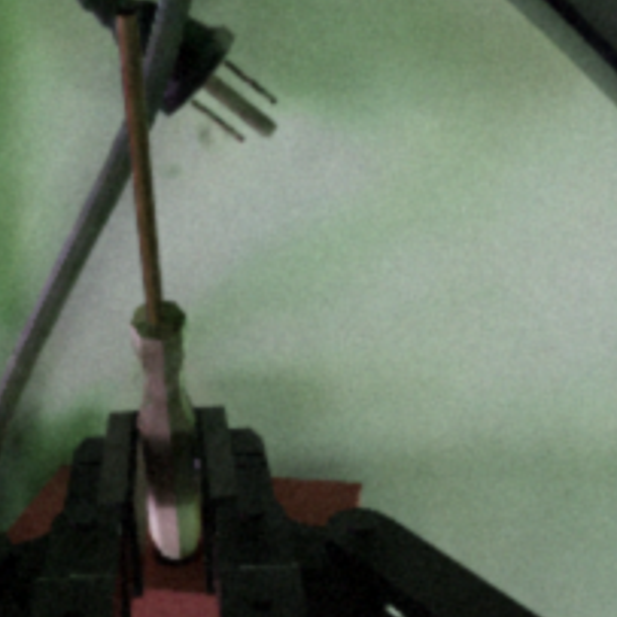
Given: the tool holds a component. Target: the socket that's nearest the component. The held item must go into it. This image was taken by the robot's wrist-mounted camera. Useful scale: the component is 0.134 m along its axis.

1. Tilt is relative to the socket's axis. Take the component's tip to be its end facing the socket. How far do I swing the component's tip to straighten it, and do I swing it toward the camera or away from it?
29°, toward the camera
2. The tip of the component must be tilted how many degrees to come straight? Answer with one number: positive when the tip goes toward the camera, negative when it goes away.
+29°
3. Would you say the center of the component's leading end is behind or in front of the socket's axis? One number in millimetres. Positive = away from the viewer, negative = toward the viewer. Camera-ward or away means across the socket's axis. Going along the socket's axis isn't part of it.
+0.1
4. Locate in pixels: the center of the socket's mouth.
(176, 551)
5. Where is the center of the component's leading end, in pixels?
(177, 540)
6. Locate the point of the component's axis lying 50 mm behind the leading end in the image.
(164, 411)
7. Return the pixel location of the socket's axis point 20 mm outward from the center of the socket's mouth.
(170, 478)
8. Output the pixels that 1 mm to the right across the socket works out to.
4.1
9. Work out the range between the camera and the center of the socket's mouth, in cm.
22.8 cm
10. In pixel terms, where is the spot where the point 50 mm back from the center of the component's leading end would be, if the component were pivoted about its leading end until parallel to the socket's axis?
(160, 342)
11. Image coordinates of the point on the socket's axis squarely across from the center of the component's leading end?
(175, 540)
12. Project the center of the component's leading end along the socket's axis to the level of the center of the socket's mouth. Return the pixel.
(178, 551)
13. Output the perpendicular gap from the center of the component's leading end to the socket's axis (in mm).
0.4 mm
